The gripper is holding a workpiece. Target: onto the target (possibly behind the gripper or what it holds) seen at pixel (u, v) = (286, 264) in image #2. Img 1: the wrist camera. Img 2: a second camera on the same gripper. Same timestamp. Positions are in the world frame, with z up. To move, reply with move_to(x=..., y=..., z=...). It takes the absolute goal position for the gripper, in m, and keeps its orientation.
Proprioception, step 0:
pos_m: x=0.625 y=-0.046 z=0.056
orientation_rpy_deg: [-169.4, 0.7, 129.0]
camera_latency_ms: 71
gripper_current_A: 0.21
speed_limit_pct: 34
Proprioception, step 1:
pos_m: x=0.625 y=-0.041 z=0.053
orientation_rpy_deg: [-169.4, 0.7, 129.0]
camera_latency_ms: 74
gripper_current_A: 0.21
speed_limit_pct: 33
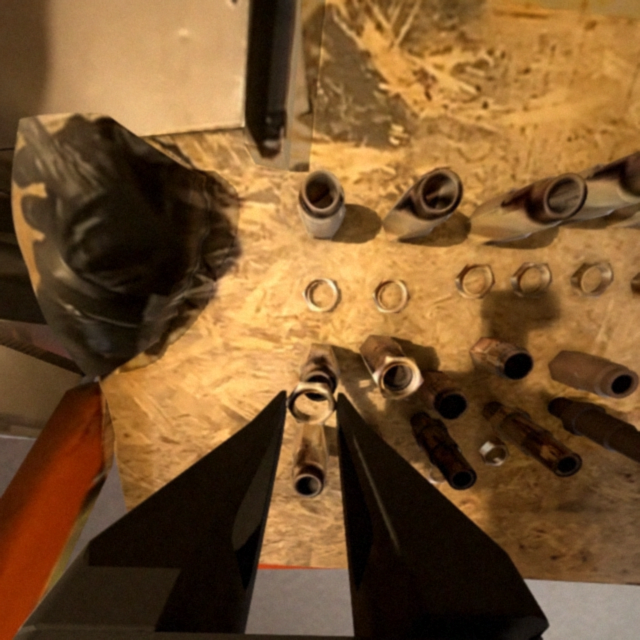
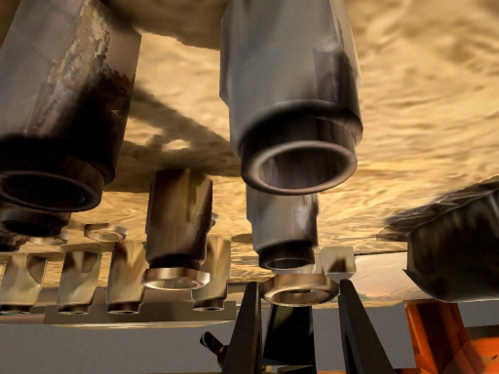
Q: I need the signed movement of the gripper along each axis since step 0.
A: x=0.000 y=0.005 z=-0.003

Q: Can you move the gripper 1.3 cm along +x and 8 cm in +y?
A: move_to(x=0.638, y=0.039, z=0.053)
